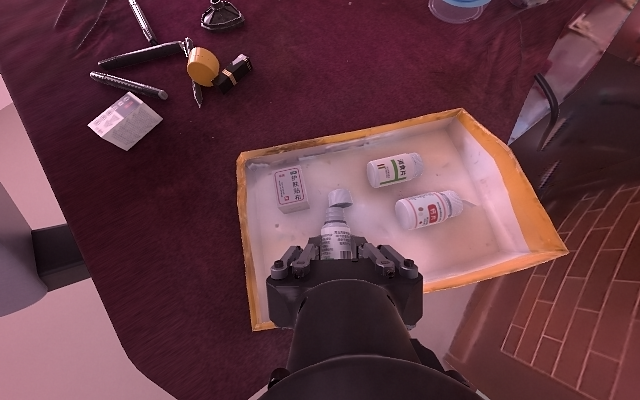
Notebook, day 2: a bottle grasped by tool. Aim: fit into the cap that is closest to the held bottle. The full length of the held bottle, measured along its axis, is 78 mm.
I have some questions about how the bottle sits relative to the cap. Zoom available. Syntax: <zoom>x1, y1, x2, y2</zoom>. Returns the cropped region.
<zoom>300, 190, 400, 290</zoom>
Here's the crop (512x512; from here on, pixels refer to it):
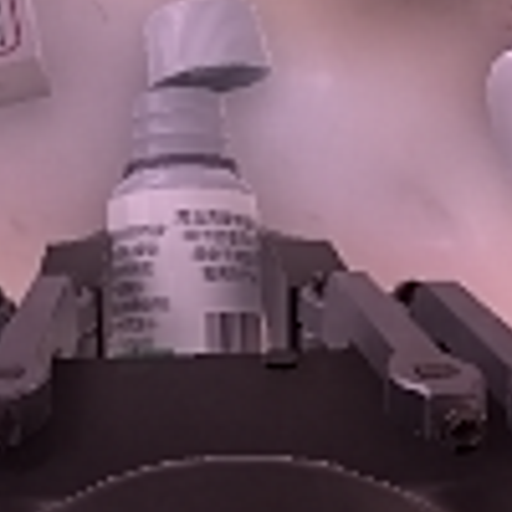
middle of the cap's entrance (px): [211, 80]
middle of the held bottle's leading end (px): [178, 101]
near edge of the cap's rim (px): [210, 66]
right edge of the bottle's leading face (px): [224, 99]
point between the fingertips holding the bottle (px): [181, 238]
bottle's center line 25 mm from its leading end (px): [182, 206]
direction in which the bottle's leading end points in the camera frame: [-0.01, -0.94, 0.35]
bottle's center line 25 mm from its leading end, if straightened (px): [195, 207]
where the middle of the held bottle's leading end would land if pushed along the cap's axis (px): [176, 89]
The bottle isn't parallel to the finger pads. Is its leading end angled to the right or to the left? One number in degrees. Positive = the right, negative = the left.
0
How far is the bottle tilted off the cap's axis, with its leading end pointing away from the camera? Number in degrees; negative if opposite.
4
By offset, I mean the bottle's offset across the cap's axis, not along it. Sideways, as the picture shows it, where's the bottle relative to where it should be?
Too far left
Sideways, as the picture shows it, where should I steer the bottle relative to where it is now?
Further right
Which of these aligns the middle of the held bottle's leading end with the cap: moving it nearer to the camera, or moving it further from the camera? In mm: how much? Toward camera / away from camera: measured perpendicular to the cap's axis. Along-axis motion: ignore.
Unclear from this view: probably between 18.0 mm nearer and 2.0 mm further. I'd look again from closer, or from another side.
